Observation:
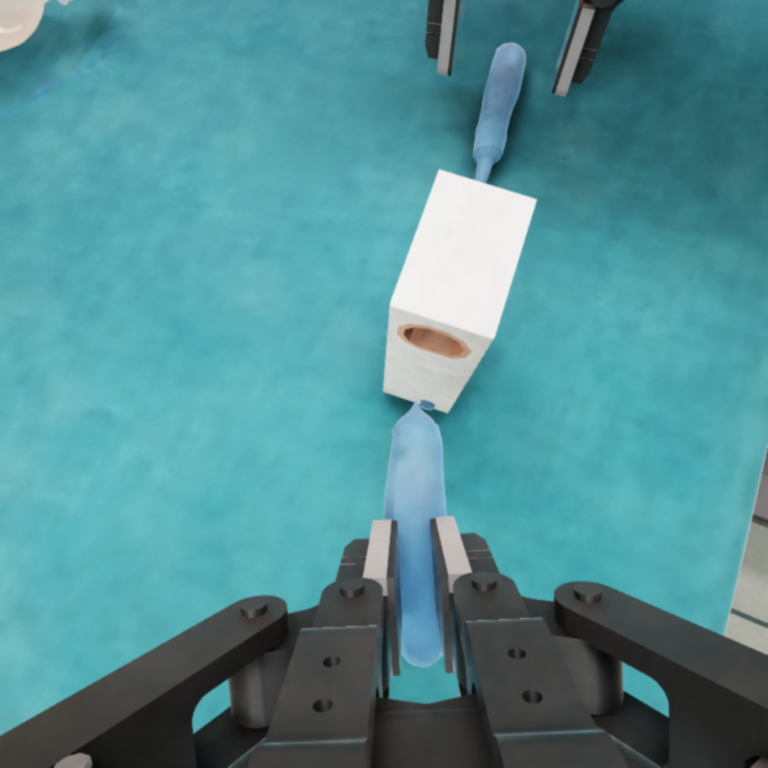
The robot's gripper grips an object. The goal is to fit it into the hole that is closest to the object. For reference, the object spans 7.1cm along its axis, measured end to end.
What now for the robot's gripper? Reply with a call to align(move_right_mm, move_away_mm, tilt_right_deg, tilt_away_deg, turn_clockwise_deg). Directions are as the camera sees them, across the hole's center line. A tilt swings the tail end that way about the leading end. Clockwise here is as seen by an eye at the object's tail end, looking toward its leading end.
align(-0.4, -7.2, -17, 0, 0)
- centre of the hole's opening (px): [433, 342]
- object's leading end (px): [415, 399]
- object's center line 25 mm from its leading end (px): [415, 485]
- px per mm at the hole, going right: 3.5
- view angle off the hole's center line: 70 degrees
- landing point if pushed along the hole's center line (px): [432, 350]
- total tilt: 17 degrees
